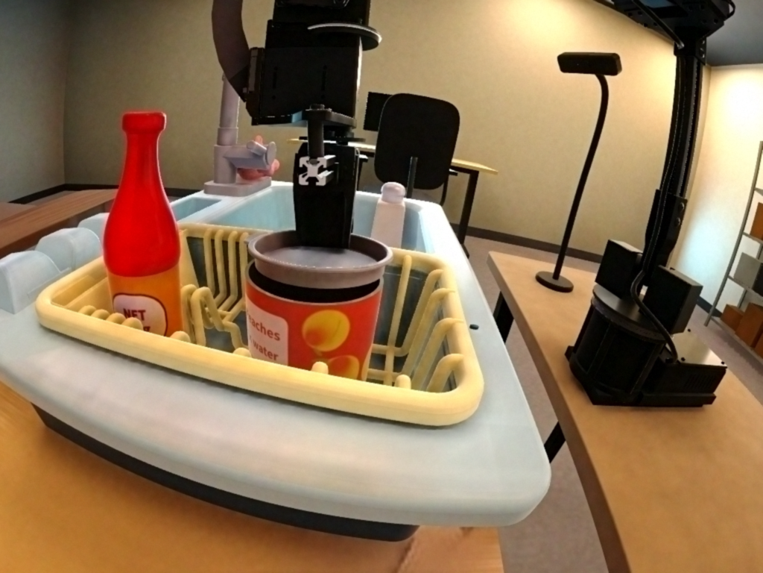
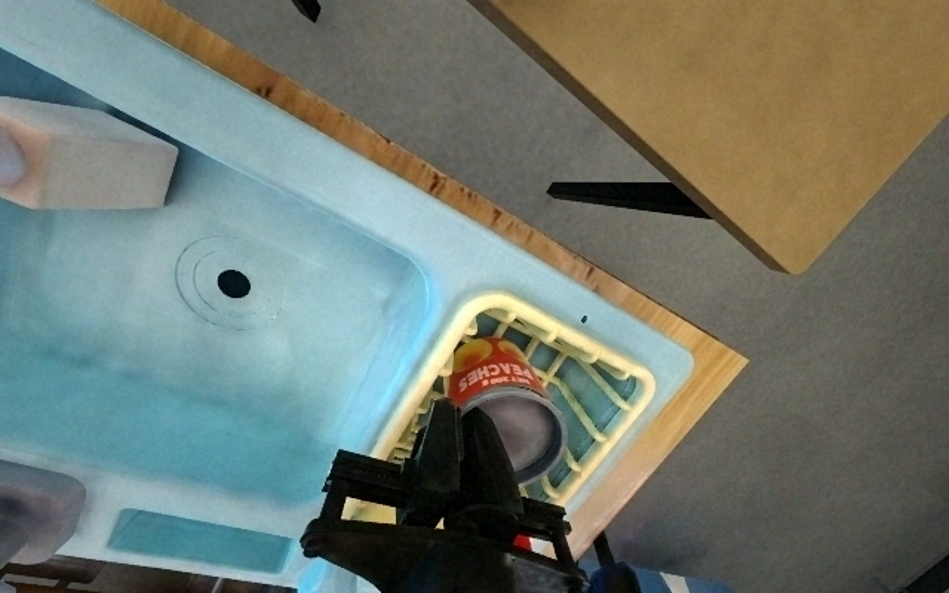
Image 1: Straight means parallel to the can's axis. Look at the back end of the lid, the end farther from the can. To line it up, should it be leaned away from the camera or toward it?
Toward it
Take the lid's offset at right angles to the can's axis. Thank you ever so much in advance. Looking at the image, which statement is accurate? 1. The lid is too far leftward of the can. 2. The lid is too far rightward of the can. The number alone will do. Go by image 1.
2
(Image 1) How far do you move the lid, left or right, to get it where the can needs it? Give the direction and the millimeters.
2.2 mm left
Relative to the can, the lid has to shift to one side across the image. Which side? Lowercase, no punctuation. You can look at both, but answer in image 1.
left
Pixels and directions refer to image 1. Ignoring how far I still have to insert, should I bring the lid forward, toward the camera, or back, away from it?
I should bring it forward.
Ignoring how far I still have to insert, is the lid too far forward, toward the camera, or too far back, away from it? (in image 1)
It's too far back.
